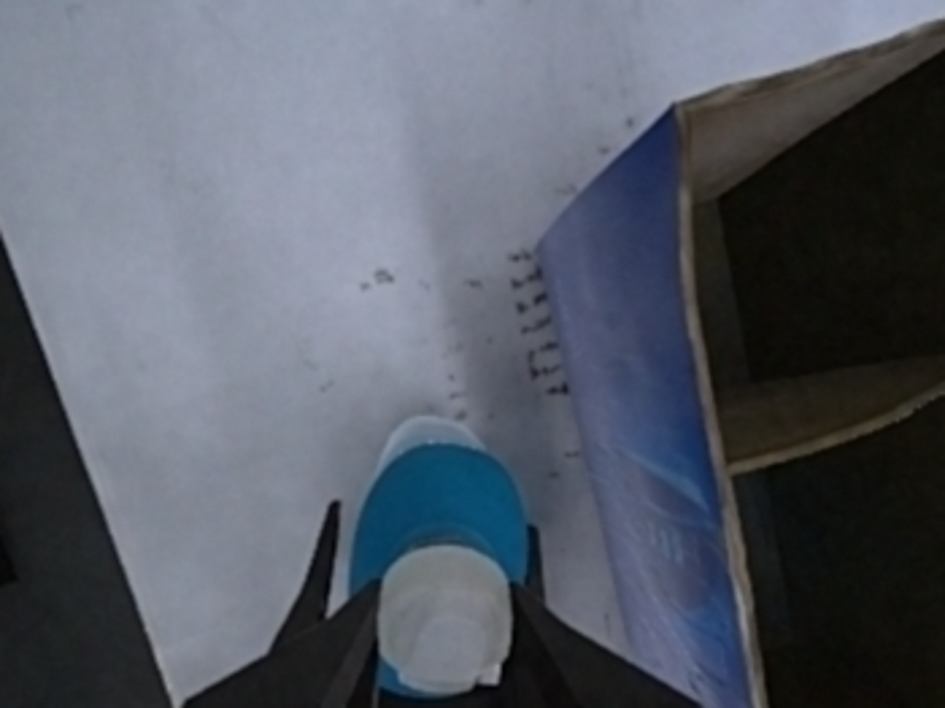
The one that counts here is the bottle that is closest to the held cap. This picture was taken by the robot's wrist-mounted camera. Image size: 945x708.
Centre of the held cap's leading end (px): [445, 596]
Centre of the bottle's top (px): [444, 589]
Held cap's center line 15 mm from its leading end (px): [445, 640]
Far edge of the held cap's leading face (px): [458, 640]
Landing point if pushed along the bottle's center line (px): [443, 588]
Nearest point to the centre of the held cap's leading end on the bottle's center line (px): [445, 597]
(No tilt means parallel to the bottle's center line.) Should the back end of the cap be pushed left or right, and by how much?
Right, 8°
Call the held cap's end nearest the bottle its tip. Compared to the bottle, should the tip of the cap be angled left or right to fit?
Left.
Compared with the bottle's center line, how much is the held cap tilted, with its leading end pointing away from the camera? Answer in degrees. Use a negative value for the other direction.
-26
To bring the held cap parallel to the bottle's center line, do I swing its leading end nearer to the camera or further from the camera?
Further
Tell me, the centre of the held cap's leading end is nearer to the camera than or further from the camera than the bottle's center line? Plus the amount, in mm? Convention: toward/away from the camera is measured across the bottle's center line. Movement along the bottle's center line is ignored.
0.4 mm nearer
